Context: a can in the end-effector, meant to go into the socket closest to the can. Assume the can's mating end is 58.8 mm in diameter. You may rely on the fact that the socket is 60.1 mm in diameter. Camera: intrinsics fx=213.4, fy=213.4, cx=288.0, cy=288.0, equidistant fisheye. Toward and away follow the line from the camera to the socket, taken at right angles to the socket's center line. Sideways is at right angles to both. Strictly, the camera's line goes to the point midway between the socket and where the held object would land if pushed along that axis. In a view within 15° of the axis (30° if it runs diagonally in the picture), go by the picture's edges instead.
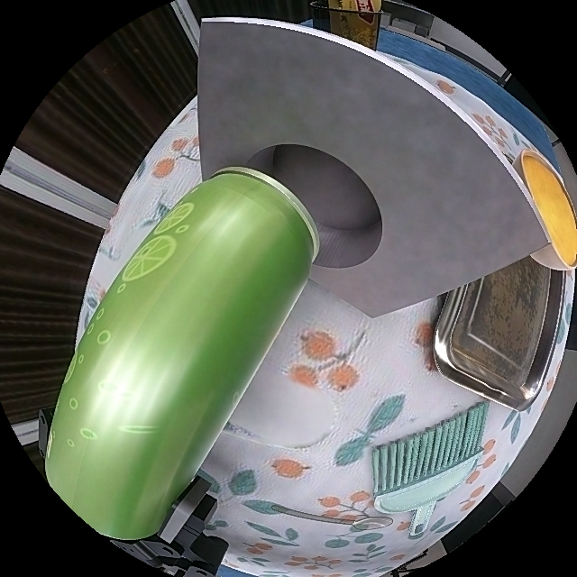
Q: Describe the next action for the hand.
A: Shift the can 12.9 mm right and 13.7 mm toward the camera. Then slide it straight in.
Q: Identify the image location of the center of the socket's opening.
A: [304, 216]
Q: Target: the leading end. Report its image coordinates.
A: [258, 223]
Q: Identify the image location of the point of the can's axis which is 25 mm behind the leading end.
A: [222, 269]
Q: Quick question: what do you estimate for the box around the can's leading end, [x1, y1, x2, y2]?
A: [207, 166, 319, 266]
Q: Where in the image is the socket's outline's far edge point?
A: [276, 245]
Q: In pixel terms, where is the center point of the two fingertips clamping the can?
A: [128, 439]
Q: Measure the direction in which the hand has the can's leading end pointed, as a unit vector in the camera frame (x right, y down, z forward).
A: [0.48, -0.80, 0.36]
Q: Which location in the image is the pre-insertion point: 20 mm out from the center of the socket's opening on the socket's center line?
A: [278, 254]
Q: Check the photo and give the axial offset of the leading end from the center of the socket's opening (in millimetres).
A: 6.1
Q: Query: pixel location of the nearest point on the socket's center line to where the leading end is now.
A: [296, 227]
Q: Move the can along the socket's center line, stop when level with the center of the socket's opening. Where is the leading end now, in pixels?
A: [266, 214]
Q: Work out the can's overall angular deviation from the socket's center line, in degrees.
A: 1
